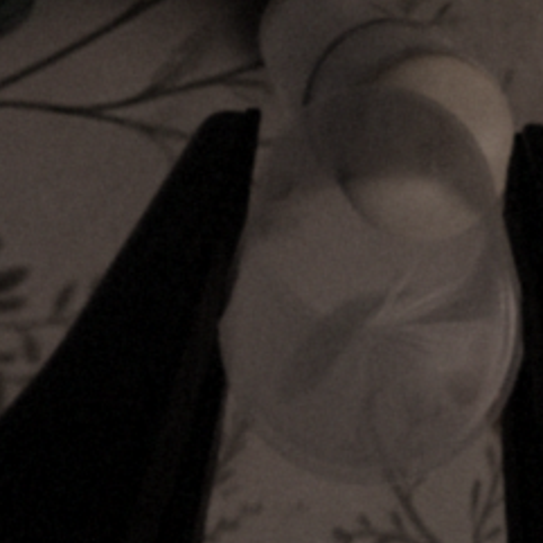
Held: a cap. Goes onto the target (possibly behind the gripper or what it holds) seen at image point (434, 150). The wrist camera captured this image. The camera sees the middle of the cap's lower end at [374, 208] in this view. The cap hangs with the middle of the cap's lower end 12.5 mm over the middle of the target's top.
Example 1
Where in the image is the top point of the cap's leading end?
[374, 84]

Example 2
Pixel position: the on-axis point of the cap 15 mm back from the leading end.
[373, 273]

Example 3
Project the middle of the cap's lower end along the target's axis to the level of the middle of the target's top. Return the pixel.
[352, 174]

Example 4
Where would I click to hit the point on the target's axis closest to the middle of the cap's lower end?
[464, 181]

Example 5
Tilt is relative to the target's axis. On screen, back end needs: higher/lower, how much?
Higher, 4°

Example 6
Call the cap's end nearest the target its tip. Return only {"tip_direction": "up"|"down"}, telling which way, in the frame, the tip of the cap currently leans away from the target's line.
{"tip_direction": "up"}

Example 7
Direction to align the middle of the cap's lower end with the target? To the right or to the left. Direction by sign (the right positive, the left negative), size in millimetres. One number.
10.1

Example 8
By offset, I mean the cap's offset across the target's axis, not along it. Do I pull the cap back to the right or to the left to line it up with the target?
right

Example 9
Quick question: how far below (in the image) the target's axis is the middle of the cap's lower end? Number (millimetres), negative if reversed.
2.0
